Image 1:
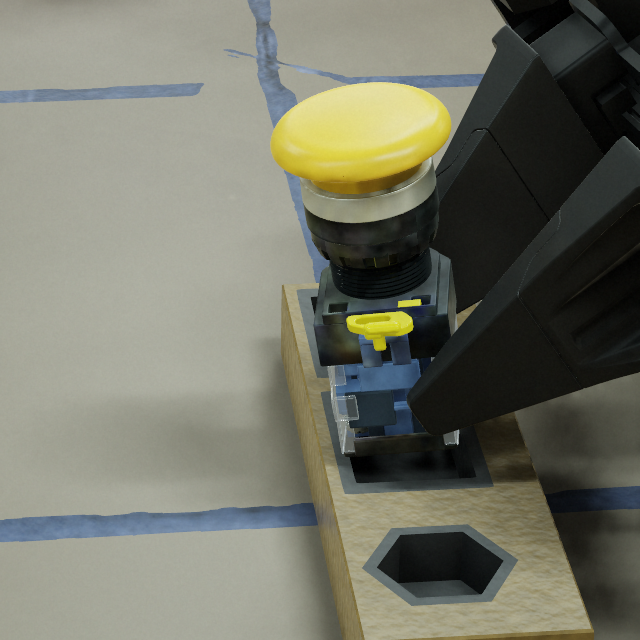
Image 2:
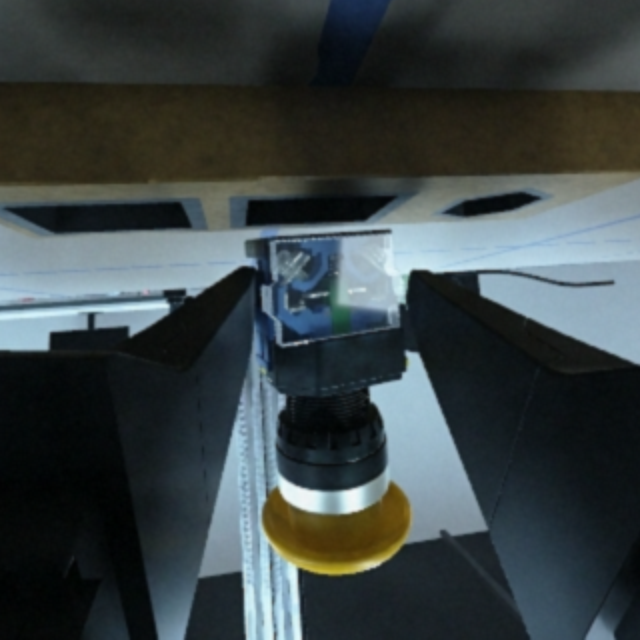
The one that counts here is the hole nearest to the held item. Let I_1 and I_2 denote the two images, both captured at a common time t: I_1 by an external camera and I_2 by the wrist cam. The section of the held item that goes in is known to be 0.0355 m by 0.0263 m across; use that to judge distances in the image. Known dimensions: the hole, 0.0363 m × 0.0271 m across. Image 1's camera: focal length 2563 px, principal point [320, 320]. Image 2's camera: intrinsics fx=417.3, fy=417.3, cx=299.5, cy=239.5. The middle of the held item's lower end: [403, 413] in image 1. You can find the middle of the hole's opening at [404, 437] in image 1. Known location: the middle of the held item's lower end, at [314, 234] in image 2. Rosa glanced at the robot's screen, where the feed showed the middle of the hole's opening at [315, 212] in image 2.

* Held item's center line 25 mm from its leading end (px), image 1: [389, 320]
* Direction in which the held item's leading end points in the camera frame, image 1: [0.15, 0.84, 0.51]
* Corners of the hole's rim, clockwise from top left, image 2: [248, 200], [399, 195], [365, 221], [245, 226]
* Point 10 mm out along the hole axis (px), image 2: [318, 249]
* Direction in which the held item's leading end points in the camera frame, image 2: [-0.07, -1.00, 0.01]
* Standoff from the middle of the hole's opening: 6.1 mm
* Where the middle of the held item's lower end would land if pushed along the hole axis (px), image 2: [312, 212]
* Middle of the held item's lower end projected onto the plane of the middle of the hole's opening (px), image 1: [402, 436]
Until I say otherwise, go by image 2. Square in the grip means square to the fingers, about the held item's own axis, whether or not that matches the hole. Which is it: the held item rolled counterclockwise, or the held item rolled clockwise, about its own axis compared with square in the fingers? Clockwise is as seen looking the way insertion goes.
Clockwise
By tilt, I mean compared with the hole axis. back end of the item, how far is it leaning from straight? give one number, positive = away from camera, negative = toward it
+10°
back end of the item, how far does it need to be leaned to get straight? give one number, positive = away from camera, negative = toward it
-10°
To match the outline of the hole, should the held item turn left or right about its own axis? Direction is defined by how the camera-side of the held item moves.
Left
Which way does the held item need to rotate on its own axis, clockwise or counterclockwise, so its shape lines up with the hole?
Counterclockwise
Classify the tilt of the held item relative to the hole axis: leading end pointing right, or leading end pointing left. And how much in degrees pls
1° right
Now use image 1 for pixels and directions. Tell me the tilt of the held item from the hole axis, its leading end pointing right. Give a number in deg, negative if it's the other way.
9
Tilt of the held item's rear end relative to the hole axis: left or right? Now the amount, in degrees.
9° left
